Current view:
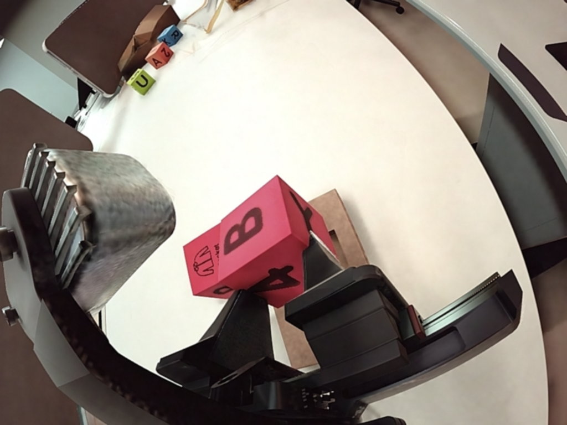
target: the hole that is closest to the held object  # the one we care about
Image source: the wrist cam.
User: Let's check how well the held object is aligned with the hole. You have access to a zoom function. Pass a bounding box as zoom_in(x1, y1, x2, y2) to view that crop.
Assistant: zoom_in(190, 180, 380, 370)
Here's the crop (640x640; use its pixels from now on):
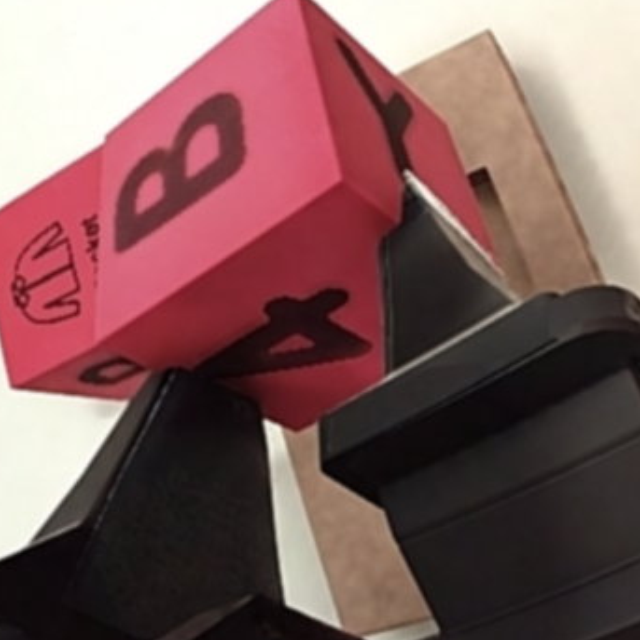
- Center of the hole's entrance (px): (420, 315)
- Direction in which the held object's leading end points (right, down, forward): [0.64, 0.52, 0.57]
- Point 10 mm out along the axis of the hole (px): (406, 310)
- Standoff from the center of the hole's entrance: 35 mm
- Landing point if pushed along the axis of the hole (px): (428, 297)
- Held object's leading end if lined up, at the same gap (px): (366, 295)
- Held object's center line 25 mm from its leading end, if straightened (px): (325, 252)
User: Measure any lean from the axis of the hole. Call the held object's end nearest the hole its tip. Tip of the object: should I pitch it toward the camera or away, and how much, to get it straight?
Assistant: Away, 22°
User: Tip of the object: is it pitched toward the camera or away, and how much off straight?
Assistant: Toward, 22°
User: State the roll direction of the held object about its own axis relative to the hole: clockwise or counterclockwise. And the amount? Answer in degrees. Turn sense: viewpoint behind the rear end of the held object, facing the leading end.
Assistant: 4 degrees counterclockwise
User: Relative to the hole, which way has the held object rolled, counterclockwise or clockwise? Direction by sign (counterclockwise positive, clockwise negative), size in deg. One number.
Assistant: 4
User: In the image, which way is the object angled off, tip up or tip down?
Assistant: Tip down
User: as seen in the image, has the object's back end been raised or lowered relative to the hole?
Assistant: it's been raised.
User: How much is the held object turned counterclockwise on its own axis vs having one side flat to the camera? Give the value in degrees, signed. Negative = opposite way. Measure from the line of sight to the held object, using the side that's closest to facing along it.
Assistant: -33
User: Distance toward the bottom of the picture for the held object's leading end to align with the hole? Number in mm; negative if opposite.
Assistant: 5
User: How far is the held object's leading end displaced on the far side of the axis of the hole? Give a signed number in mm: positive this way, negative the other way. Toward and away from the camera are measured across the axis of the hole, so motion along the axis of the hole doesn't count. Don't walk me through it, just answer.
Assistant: 0
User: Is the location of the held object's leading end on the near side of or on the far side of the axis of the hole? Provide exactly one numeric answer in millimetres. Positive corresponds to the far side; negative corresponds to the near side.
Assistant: 0
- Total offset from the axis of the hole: 5 mm
